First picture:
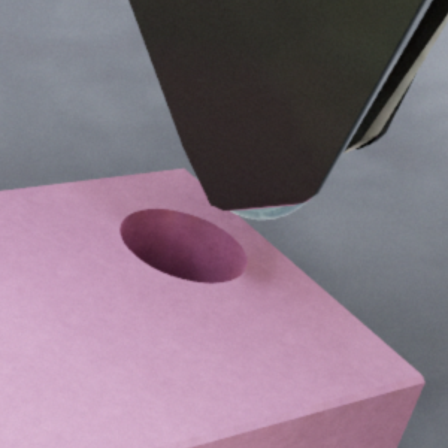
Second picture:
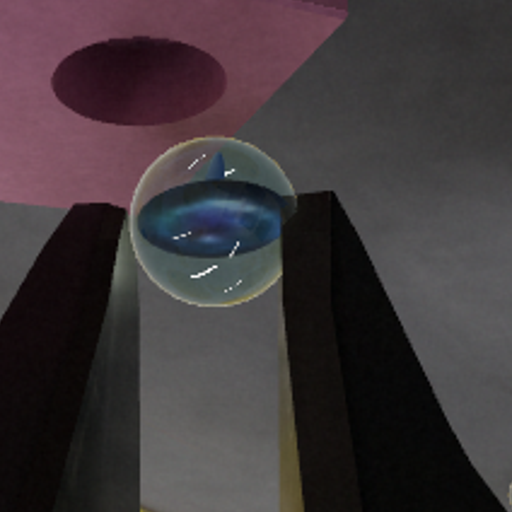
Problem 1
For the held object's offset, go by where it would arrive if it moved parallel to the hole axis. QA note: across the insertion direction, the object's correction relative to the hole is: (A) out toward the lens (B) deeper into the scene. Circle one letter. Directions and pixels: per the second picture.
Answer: A

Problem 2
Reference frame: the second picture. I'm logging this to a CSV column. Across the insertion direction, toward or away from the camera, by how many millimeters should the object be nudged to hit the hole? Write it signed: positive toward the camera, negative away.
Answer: 4.2

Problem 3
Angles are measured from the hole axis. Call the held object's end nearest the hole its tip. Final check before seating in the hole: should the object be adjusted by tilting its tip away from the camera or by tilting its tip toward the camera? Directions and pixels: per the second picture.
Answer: It should be adjusted by tilting its tip 9° toward the camera.

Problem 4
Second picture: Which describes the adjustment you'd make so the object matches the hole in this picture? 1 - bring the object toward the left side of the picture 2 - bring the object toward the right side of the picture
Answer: 1

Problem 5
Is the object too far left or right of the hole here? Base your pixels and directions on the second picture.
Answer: right
